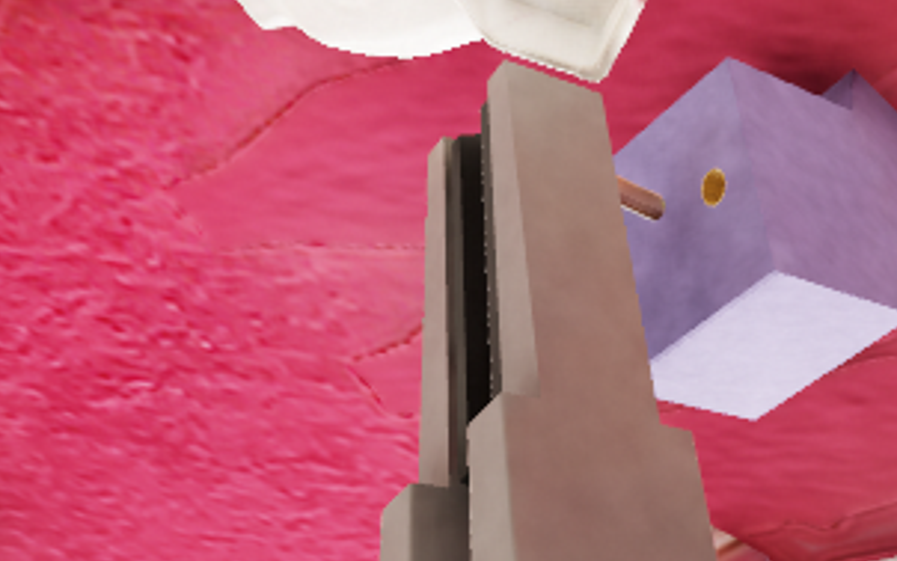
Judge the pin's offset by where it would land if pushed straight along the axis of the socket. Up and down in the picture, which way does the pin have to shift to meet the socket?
Up

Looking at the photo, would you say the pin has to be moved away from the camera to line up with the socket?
No

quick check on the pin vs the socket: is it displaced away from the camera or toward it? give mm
away from the camera, 6 mm
